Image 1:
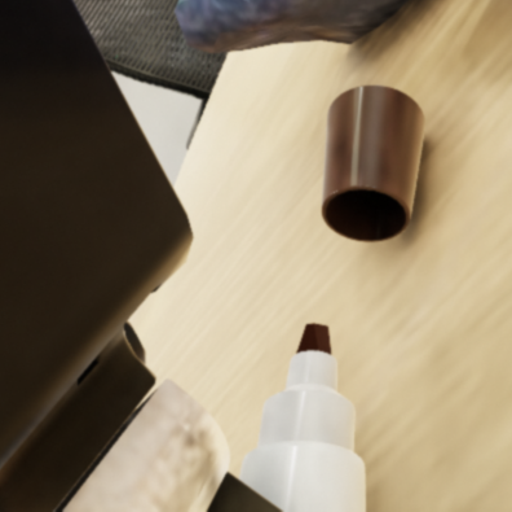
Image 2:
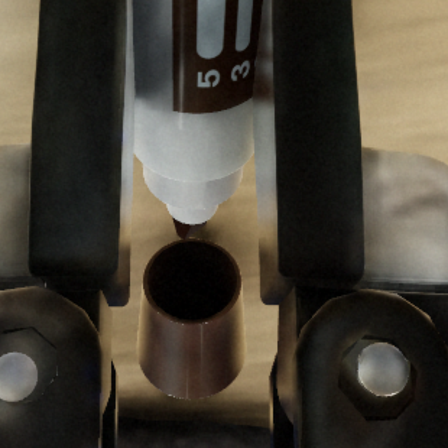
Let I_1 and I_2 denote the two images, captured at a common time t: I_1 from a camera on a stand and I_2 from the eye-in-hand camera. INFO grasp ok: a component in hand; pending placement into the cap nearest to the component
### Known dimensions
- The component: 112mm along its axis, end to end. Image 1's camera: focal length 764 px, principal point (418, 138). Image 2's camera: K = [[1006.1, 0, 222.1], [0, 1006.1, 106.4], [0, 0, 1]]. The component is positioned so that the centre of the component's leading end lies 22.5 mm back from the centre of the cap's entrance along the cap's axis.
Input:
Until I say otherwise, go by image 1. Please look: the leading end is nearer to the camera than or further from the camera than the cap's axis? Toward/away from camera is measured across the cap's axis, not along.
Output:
Nearer

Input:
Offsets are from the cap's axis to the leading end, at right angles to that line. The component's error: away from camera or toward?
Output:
Toward the camera.

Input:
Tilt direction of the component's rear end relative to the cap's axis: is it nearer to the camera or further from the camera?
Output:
Further

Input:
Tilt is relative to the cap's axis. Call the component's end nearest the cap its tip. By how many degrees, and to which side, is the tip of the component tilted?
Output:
3° to the left

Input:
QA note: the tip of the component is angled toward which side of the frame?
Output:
Left

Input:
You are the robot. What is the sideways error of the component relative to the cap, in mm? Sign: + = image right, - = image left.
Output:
-5.2 mm

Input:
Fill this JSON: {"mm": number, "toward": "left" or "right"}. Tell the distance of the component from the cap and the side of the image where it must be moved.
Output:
{"mm": 5.2, "toward": "right"}

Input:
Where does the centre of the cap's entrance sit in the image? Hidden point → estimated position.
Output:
(366, 215)

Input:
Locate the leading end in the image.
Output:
(319, 321)

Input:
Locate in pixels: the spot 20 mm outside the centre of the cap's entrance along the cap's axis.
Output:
(354, 318)

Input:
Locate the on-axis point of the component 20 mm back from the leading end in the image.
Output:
(306, 459)

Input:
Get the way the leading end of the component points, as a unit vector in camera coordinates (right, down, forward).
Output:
[0.00, -0.74, 0.67]

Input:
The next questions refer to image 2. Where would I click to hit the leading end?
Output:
(193, 231)

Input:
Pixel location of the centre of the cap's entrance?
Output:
(192, 279)

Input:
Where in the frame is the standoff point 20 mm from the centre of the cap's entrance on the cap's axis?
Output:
(193, 206)

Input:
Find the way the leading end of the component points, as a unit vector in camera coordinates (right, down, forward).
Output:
[-0.04, 0.68, 0.73]

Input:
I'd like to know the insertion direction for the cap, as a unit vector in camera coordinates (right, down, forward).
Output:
[-0.03, 0.64, 0.77]

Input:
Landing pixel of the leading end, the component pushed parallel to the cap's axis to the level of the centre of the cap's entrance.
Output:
(192, 312)

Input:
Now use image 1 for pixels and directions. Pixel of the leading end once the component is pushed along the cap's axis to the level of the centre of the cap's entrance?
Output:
(336, 203)

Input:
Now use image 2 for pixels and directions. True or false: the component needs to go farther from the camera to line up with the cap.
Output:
True

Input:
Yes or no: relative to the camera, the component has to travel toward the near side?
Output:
No
